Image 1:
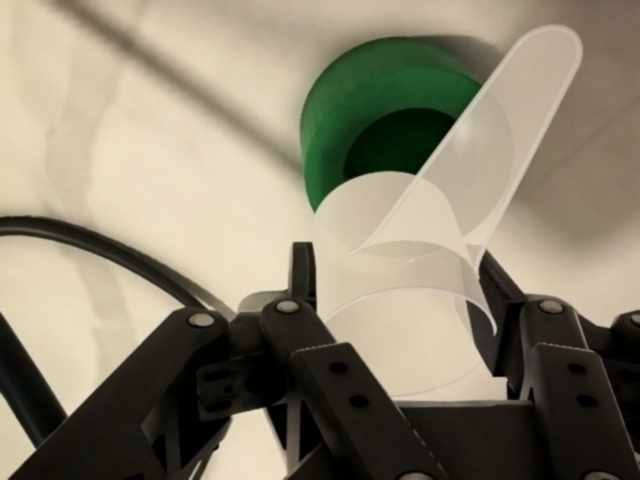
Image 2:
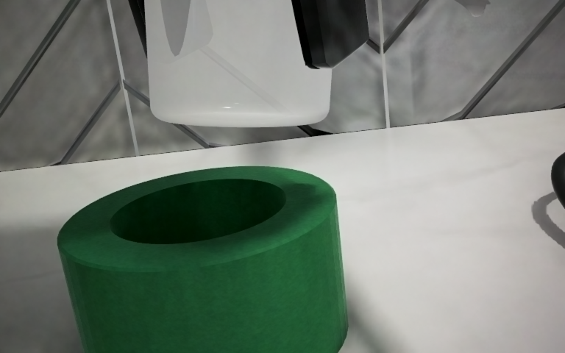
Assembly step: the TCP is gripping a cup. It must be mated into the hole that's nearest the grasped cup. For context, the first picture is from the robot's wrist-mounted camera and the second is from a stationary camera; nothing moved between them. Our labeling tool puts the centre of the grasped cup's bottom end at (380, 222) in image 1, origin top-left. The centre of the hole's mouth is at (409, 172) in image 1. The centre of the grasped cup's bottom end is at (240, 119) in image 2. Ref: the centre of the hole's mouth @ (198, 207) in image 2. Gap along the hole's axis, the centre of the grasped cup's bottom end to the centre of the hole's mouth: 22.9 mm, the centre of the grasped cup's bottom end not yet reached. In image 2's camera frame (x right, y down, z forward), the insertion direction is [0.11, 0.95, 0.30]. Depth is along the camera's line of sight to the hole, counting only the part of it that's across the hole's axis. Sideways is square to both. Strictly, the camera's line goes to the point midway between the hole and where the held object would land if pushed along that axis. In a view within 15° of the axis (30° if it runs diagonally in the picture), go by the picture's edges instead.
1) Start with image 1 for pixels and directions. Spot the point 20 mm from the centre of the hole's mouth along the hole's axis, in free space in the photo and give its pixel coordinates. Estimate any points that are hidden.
(423, 201)

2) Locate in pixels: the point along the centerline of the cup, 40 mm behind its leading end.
(398, 324)

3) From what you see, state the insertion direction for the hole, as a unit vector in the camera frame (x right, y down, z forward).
[-0.08, -0.55, 0.83]

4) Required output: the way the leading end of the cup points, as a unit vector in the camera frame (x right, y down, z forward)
[-0.04, -0.70, 0.72]

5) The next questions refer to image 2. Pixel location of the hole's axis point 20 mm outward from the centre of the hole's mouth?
(186, 134)

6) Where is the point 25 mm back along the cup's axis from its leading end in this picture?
(241, 16)

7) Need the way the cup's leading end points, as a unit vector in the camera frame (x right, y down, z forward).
[-0.02, 0.98, 0.18]

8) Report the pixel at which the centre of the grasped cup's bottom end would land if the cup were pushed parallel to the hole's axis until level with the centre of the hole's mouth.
(252, 205)

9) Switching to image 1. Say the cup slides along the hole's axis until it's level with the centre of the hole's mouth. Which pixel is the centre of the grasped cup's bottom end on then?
(369, 188)

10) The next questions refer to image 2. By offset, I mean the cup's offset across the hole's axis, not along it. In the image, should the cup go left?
Yes

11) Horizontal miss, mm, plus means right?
14 mm

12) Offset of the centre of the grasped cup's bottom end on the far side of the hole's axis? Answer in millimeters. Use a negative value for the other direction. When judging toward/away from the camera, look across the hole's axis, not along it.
-5

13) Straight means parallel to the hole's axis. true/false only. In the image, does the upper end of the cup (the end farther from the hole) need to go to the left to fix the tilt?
true

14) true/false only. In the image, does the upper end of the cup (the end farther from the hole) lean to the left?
false

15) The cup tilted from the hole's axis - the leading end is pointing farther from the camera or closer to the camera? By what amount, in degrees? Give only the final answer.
closer, 7°

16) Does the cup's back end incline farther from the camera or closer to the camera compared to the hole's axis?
farther
